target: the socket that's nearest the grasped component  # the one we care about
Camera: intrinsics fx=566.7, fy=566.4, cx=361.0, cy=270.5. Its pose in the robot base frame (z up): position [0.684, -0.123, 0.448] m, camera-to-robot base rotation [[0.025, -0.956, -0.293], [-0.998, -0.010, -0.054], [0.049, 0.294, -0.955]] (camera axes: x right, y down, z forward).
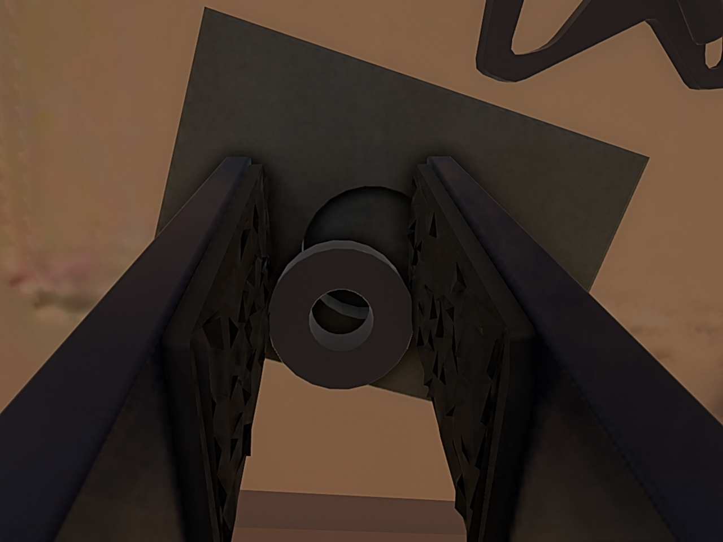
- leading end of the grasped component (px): (340, 305)
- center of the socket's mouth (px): (370, 255)
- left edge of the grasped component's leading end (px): (274, 314)
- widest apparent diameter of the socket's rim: 139 px
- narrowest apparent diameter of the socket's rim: 133 px
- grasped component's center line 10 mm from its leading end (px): (341, 321)
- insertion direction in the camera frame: [-0.05, -0.29, 0.95]
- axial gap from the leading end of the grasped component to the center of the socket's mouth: 4 mm
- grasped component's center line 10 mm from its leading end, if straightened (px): (341, 328)
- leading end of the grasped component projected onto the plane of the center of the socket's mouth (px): (340, 298)

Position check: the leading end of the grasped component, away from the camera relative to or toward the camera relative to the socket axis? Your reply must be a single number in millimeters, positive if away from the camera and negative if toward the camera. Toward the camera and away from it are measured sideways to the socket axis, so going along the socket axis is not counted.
7

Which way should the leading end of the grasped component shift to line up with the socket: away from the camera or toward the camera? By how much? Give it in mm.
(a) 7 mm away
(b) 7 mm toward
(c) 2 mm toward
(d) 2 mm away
b

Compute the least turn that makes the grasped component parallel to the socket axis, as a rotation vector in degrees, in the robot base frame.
[0, -6, 0]

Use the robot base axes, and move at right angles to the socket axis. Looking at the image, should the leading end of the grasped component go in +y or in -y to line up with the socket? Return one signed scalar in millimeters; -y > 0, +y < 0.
5

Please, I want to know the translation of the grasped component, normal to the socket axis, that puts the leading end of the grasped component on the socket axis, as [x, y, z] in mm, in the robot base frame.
[8.1, -5.3, 0.0]

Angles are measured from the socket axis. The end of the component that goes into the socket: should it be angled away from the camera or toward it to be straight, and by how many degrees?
Toward the camera, 6°

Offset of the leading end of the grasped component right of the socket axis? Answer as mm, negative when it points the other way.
-6

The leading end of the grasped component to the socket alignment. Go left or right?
right
